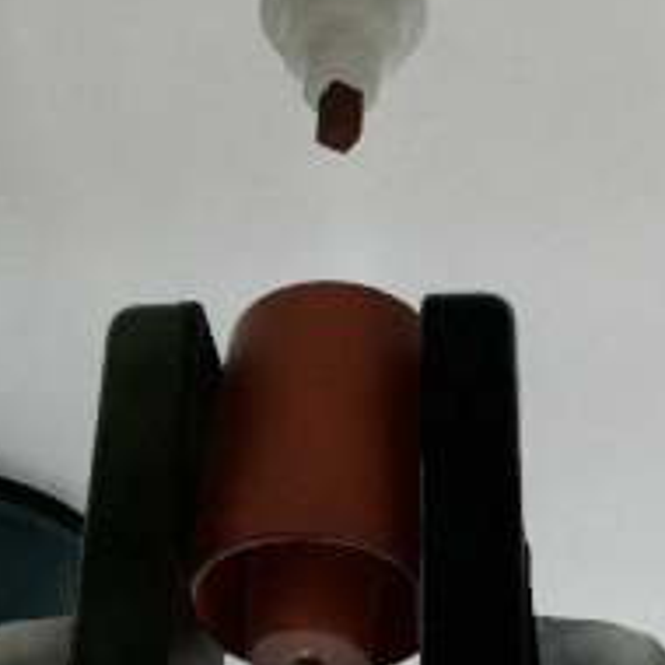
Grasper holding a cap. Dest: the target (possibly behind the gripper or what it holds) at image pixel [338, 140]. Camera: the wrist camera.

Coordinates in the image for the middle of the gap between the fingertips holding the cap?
(325, 350)
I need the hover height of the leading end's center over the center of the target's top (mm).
29 mm
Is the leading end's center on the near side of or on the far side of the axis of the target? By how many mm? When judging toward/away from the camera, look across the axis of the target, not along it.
near side, 5 mm
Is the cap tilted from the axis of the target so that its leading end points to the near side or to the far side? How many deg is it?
far side, 7 deg
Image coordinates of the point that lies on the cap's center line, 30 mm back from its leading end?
(307, 659)
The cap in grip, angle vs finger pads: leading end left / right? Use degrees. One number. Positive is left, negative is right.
-1
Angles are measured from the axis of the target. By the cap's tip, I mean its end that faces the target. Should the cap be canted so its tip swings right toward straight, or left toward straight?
Left
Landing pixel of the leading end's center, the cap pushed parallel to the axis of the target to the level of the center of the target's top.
(344, 103)
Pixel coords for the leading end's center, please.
(334, 352)
